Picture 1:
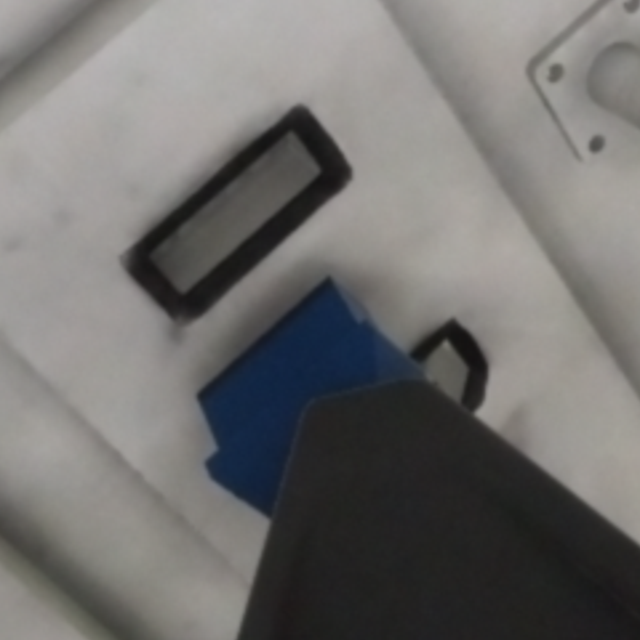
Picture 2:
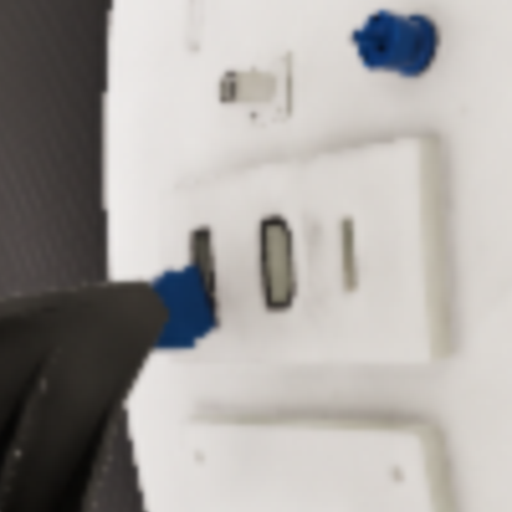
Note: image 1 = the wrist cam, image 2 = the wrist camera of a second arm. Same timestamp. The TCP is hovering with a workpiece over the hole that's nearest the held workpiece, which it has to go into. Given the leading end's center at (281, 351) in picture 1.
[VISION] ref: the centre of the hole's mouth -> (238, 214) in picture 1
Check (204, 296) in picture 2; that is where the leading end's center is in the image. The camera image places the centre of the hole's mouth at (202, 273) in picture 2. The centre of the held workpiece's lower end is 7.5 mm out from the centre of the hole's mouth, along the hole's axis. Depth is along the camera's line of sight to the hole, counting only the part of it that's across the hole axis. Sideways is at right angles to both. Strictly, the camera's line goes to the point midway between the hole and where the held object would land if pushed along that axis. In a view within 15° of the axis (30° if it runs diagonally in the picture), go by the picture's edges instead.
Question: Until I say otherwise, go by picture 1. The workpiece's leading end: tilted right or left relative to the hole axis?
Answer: Right
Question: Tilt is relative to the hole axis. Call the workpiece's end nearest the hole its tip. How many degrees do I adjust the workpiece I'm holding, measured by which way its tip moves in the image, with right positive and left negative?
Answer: -10°
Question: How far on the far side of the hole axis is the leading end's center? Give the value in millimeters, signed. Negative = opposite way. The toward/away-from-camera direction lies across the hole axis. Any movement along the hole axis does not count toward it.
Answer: 10.3
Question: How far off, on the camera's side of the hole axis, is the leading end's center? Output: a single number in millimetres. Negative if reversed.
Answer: -10.3
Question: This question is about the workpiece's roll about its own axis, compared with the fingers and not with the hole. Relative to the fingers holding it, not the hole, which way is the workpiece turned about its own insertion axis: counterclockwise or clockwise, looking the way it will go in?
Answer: Counterclockwise
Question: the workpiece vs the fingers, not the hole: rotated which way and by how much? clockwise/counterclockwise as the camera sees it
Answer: counterclockwise, 8°
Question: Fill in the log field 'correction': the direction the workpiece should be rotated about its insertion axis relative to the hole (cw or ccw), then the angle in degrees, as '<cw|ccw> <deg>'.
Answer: cw 9
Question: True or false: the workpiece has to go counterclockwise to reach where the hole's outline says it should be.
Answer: False.
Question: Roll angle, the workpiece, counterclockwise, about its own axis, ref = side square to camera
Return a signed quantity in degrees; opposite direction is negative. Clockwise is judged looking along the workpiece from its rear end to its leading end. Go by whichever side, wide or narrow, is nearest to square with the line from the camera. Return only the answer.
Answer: 19
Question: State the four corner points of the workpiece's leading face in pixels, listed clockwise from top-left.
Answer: (195, 394), (329, 275), (366, 307), (234, 424)
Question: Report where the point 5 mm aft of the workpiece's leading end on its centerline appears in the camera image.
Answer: (296, 381)
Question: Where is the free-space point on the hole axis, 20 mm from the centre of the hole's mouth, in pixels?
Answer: (333, 306)
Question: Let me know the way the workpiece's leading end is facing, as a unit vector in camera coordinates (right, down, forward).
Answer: [-0.31, -0.44, 0.84]
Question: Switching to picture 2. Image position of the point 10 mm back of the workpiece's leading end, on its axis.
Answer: (177, 309)
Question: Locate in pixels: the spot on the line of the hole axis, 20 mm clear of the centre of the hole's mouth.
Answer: (147, 283)
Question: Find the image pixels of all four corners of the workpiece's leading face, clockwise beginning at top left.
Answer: (189, 266), (199, 261), (220, 327), (209, 331)
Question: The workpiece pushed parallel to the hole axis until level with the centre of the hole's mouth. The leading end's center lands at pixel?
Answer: (224, 292)
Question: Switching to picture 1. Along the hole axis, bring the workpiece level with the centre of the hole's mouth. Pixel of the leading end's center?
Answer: (248, 316)
